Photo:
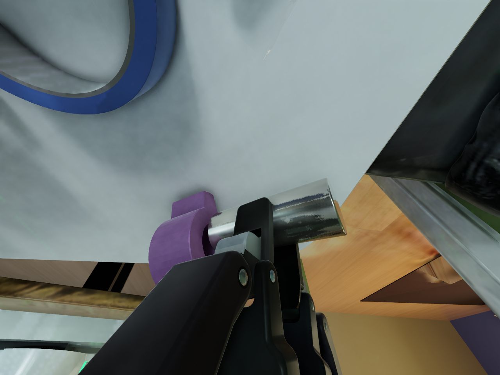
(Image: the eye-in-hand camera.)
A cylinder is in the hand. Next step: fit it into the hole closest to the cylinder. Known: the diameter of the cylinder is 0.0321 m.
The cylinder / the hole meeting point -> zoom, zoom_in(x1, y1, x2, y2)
zoom_in(120, 80, 340, 300)
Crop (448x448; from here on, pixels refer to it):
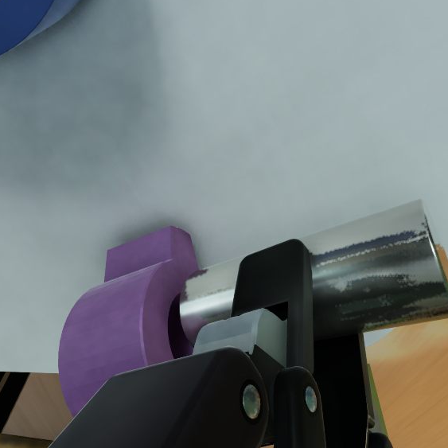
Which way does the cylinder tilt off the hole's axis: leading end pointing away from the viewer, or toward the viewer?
Away
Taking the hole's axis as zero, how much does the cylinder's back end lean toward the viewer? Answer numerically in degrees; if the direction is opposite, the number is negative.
11.9
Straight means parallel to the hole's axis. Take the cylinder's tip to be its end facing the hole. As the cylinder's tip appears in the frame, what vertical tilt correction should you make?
Tip tilted down
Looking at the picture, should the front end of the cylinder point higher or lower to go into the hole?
lower
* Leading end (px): (209, 311)
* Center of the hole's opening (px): (195, 335)
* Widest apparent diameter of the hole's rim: 95 px
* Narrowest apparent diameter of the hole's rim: 49 px
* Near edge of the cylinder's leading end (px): (178, 319)
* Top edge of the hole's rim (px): (185, 290)
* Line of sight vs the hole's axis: 59.1°
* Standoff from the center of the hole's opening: 0.8 cm
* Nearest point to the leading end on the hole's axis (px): (215, 329)
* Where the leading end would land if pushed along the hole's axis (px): (190, 317)
